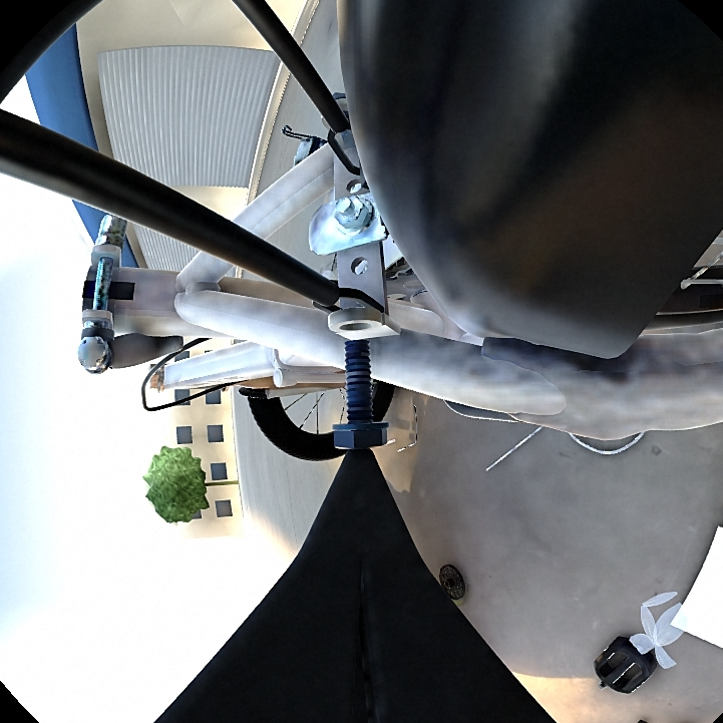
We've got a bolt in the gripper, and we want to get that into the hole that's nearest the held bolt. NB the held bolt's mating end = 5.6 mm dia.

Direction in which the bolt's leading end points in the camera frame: [-0.05, -0.99, 0.12]
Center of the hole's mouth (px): (355, 326)
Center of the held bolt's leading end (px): (356, 342)
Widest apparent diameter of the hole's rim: 32 px
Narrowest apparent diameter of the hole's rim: 8 px
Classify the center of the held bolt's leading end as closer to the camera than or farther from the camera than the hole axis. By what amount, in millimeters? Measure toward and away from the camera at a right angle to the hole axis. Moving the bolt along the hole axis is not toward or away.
Closer, 3.2 mm
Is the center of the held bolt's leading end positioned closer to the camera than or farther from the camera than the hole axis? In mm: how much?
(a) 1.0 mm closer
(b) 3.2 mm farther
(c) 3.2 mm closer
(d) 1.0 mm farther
c
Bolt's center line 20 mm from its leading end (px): (361, 437)
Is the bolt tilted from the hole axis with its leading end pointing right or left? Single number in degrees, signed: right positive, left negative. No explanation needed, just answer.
+1
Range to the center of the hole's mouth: 7.5 cm
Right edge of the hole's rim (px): (371, 326)
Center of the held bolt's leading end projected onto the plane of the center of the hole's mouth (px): (355, 323)
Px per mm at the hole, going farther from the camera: 1.1
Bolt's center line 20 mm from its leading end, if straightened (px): (362, 437)
